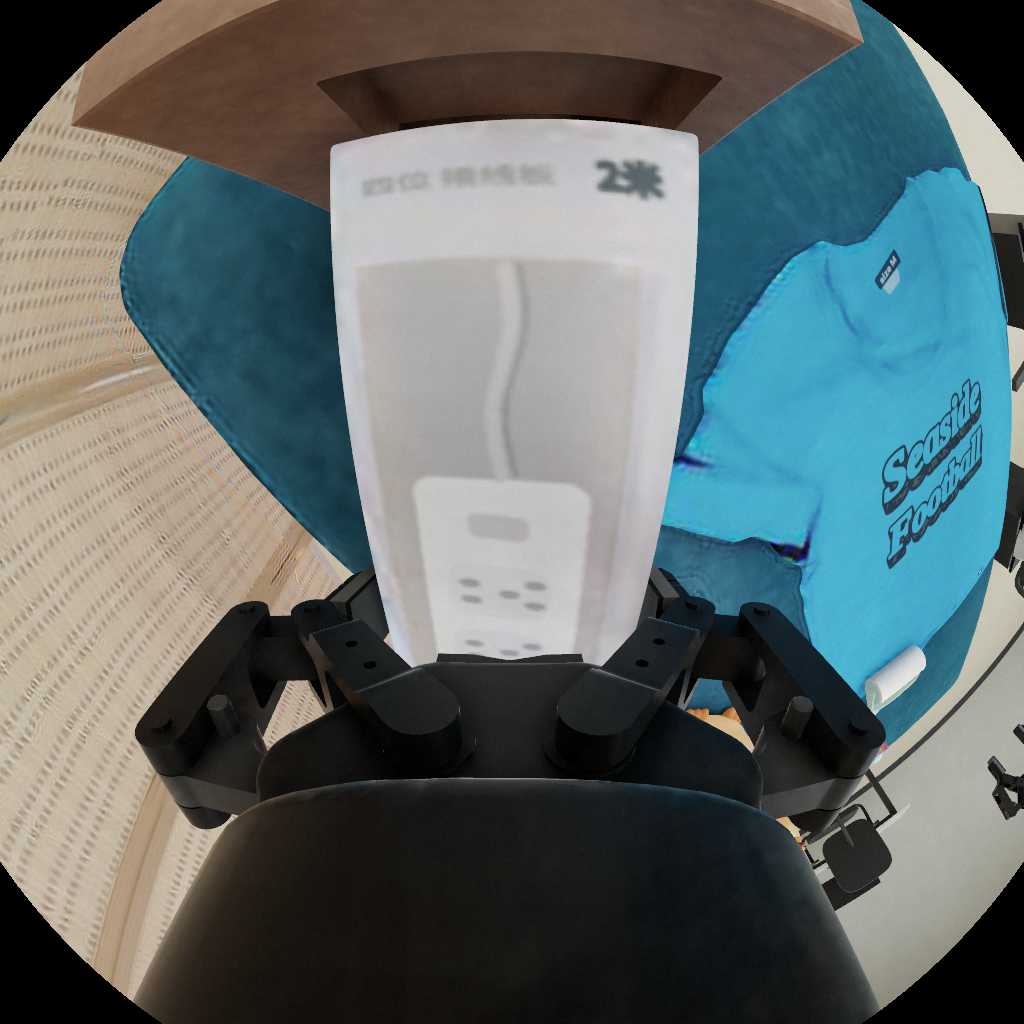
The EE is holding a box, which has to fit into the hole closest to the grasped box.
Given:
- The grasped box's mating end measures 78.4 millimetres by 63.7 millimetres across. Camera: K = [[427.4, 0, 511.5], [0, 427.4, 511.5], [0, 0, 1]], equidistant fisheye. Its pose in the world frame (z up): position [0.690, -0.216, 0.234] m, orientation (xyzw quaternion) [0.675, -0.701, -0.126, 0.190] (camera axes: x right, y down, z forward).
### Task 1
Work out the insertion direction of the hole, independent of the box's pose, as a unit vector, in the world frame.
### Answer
[1.00, 0.00, 0.00]
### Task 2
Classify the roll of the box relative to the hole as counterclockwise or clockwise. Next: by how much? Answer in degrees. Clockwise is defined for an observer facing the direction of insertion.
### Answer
6° counterclockwise
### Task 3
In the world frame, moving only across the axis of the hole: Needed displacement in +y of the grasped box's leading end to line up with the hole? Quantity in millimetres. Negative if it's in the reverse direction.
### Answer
0.5
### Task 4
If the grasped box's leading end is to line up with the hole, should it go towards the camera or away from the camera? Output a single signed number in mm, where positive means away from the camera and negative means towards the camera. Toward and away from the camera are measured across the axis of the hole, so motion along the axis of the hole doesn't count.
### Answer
-4.7
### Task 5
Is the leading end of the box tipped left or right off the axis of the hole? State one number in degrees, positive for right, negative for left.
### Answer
1
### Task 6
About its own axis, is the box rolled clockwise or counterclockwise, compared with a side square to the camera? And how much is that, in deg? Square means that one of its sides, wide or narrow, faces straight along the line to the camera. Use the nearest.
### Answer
6° counterclockwise
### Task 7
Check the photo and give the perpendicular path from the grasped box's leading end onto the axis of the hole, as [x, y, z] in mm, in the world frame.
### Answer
[0.0, 0.5, 4.7]
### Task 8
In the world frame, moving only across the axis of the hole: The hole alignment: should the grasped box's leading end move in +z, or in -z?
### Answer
+z
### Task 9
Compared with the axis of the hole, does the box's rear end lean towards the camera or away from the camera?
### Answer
Away
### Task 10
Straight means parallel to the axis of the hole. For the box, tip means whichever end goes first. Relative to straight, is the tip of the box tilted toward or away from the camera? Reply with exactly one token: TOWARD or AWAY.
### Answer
TOWARD
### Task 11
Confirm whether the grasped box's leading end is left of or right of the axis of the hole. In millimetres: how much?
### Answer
0.1 mm left
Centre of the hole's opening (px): (520, 117)
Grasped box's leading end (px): (520, 158)
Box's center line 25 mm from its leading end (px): (519, 241)
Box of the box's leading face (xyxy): [328, 131, 699, 190]
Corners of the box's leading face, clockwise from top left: (328, 144), (699, 131), (646, 190), (418, 190)
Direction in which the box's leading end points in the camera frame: [0.01, -0.87, -0.50]
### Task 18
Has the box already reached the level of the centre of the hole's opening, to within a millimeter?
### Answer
No
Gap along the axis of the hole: 11.1 mm
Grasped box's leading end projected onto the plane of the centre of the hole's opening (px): (519, 124)
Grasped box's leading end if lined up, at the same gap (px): (520, 152)
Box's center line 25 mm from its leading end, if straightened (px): (521, 240)
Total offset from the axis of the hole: 4.7 mm
